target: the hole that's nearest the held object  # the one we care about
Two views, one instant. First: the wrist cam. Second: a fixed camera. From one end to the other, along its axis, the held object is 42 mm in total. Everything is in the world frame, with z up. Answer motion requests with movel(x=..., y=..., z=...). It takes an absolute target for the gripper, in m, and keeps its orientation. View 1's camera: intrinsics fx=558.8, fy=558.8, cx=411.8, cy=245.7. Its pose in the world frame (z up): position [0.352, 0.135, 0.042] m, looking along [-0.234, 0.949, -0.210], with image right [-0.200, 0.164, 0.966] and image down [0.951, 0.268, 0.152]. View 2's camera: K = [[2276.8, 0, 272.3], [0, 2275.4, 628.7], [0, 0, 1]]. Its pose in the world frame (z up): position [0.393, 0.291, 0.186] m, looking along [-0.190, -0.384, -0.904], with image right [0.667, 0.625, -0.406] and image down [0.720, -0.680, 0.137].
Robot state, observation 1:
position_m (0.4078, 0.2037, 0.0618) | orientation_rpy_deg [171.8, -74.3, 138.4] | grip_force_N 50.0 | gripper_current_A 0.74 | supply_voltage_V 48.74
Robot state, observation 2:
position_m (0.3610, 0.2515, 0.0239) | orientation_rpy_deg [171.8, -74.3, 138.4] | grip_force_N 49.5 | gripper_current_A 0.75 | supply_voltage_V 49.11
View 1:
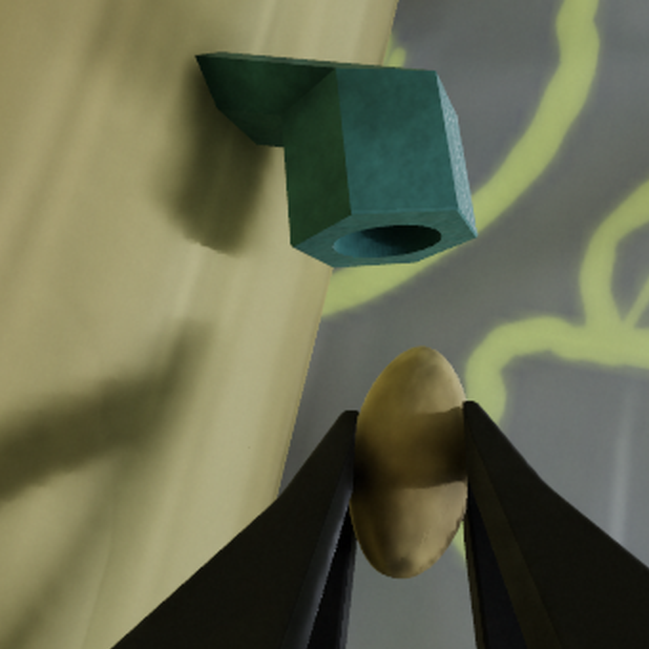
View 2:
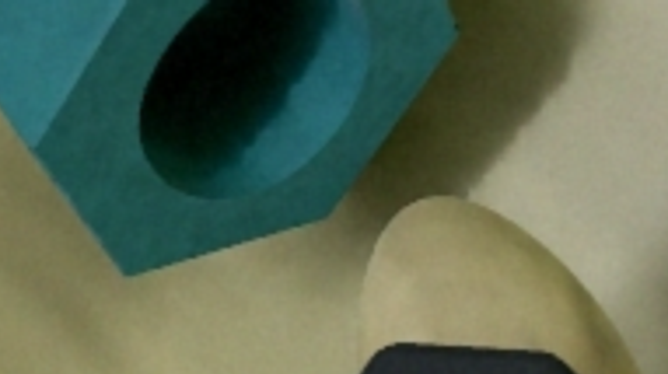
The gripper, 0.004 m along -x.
movel(x=0.3570, y=0.2515, z=0.0239)

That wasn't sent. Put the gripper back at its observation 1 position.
movel(x=0.4078, y=0.2037, z=0.0618)
